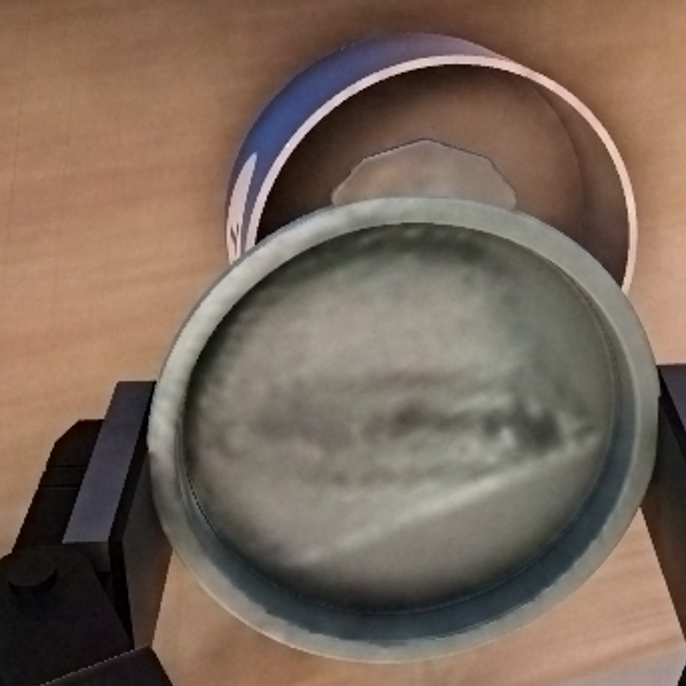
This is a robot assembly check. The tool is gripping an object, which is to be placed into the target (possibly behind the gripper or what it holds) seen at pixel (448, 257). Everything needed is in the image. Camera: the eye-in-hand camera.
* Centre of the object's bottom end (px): [401, 411]
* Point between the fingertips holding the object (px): [407, 433]
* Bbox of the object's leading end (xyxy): [187, 210, 609, 595]
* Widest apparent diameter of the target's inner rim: 392 px
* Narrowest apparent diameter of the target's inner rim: 356 px
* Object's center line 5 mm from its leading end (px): [406, 430]
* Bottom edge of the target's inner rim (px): [445, 440]
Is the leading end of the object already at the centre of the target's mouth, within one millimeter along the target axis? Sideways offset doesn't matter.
No
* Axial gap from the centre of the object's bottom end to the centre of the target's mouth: 24.9 mm
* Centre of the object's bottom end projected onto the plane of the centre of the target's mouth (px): [358, 342]
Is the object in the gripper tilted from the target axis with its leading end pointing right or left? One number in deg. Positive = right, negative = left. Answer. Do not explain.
7
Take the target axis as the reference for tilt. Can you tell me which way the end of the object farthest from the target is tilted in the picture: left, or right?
Left
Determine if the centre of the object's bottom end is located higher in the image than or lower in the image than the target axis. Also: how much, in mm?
Lower, 12.3 mm
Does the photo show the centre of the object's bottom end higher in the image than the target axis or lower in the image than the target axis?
Lower
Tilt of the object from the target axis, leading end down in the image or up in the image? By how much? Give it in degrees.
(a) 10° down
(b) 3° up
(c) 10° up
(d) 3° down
b
